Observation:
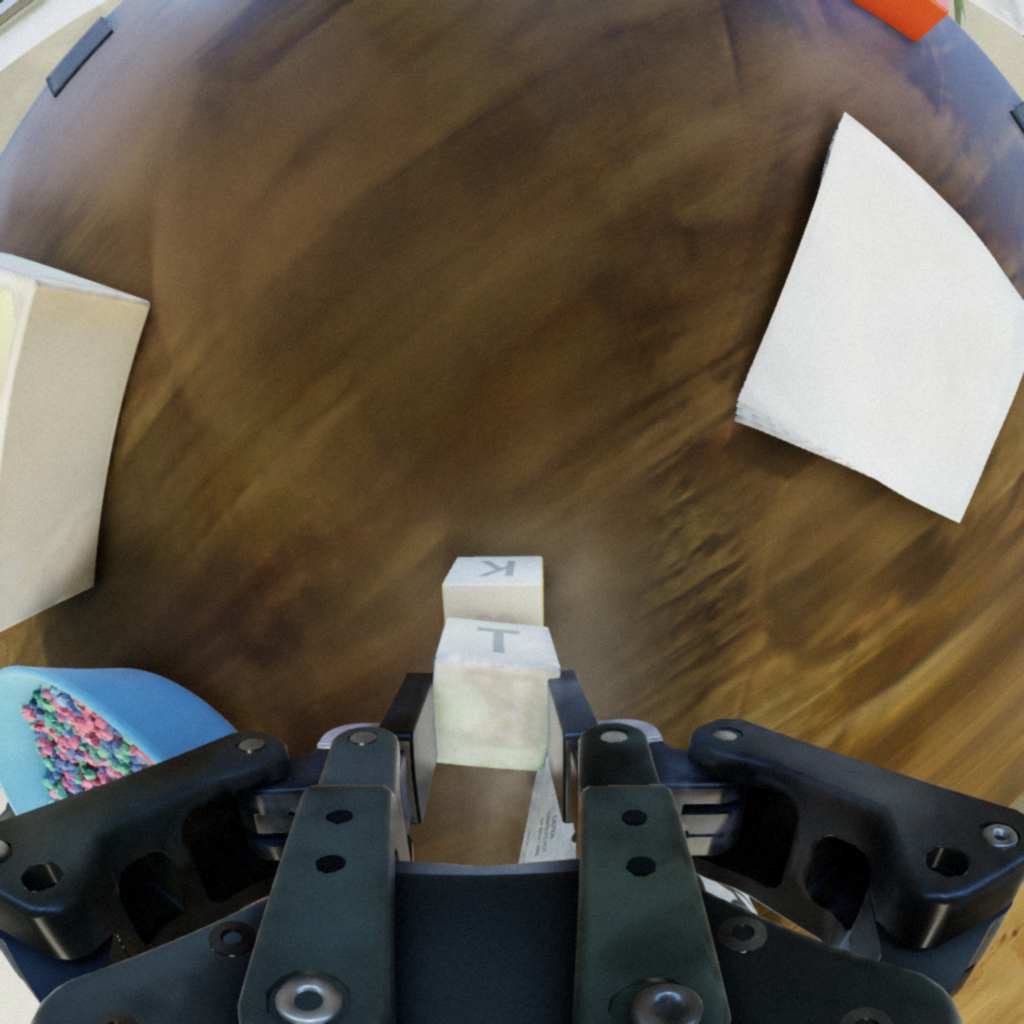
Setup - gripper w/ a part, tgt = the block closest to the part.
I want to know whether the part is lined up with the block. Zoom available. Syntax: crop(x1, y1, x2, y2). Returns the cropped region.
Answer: crop(380, 540, 630, 790)
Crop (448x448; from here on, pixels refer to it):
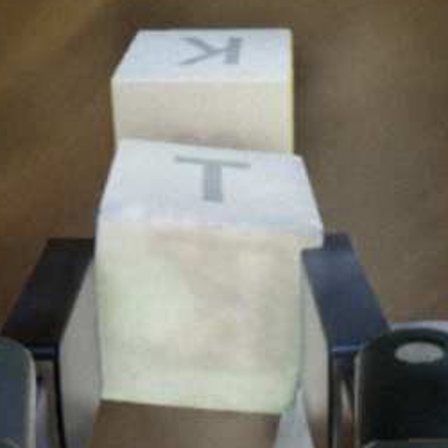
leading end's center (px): (201, 230)
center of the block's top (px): (203, 161)
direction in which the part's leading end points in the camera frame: [-0.04, -0.10, 0.99]
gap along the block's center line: 3.8 mm
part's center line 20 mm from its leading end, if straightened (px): (189, 293)
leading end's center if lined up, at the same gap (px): (201, 170)
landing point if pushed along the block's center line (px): (203, 219)
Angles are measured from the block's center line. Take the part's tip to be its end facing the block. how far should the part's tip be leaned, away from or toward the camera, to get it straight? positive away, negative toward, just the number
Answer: -6°
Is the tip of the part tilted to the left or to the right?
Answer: The tip is tilted to the left.
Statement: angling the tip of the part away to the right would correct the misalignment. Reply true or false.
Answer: true
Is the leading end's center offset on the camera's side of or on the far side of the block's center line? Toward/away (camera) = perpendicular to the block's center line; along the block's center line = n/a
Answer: far side
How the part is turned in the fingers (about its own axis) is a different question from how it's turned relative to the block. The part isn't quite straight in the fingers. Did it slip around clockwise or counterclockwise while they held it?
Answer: It slipped around clockwise, 8 degrees.
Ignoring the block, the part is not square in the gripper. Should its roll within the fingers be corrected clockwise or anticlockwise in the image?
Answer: Anticlockwise
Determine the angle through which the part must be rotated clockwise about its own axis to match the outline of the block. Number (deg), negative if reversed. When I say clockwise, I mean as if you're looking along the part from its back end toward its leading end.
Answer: -8
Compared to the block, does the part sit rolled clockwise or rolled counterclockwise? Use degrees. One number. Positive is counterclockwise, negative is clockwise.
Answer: -8
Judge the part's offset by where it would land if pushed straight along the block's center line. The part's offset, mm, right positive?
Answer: 1.9 mm
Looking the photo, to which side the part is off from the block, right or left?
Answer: Right
